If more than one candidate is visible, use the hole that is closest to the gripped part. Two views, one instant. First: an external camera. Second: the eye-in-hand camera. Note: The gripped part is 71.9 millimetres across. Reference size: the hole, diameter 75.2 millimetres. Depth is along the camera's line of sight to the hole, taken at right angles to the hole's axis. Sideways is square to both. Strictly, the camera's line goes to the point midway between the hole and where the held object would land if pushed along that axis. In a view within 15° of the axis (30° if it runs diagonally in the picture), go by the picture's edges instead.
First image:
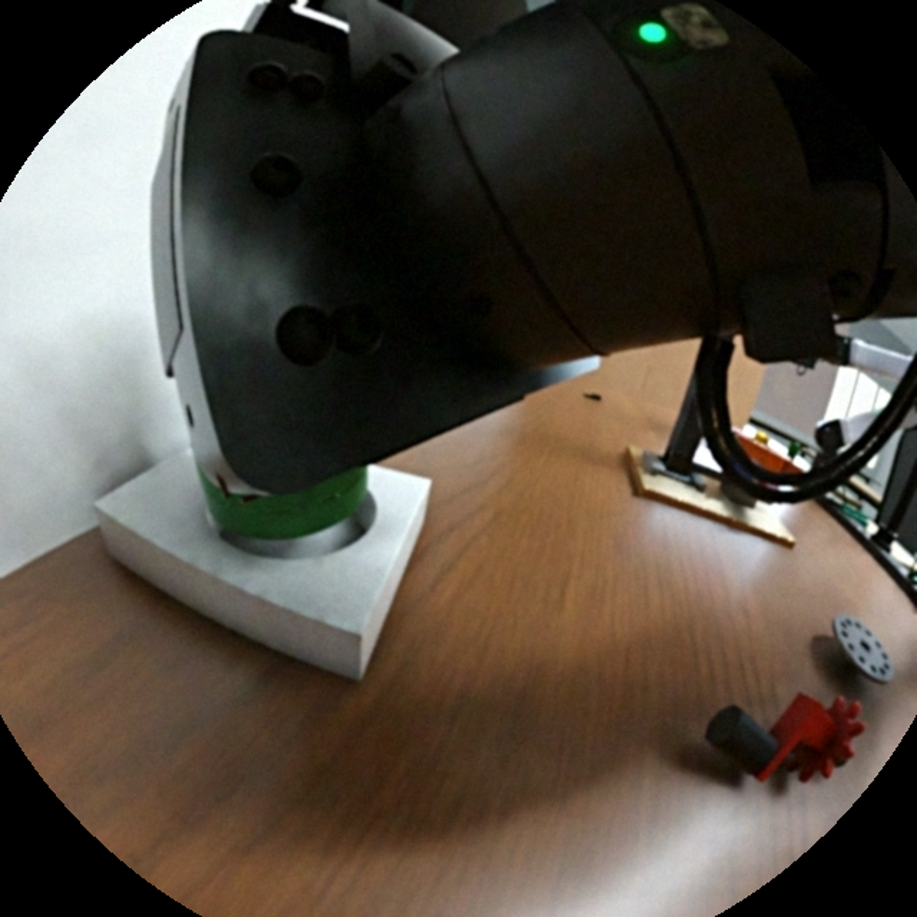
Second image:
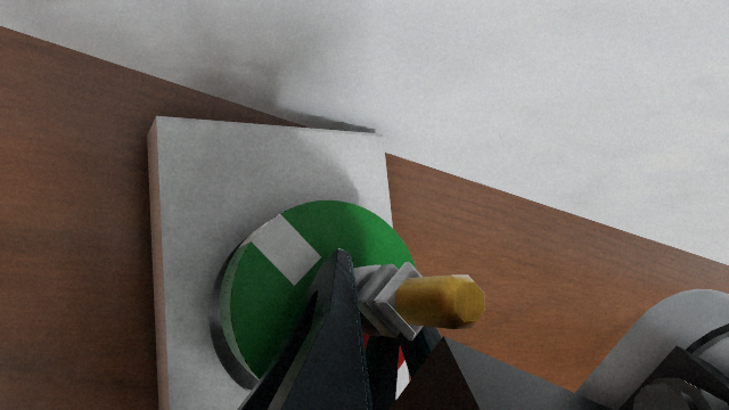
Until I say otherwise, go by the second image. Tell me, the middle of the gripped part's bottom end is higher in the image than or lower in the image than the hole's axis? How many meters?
Higher, 0.0040 m

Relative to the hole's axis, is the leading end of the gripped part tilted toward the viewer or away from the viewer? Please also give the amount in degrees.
Away, 8°

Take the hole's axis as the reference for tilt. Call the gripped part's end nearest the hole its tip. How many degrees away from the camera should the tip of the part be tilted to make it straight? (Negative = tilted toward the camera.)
-8°

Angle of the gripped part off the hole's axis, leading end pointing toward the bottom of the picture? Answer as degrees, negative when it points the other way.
0

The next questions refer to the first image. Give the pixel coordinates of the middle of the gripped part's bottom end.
[285, 481]

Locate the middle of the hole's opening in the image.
[291, 501]

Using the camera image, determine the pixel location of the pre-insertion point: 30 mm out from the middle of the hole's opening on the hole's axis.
[292, 436]

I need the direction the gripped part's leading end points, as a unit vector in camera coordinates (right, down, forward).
[-0.16, 0.85, 0.50]

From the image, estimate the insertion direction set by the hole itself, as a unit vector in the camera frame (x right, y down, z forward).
[-0.20, 0.90, 0.38]

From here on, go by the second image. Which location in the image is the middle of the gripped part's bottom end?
[310, 298]

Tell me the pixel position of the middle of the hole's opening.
[300, 308]

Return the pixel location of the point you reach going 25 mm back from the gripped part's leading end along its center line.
[331, 299]

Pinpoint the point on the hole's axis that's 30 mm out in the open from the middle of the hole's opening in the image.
[334, 311]

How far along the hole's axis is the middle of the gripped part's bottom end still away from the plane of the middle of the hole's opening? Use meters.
0.0082 m

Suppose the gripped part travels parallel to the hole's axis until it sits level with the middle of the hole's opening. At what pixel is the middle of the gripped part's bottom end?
[302, 298]

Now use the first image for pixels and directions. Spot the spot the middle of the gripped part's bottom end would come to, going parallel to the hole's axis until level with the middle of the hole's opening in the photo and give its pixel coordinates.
[285, 497]

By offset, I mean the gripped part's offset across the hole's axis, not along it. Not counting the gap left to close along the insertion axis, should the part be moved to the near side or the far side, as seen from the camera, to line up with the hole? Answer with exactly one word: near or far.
near

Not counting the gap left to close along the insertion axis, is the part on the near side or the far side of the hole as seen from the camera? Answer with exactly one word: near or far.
far
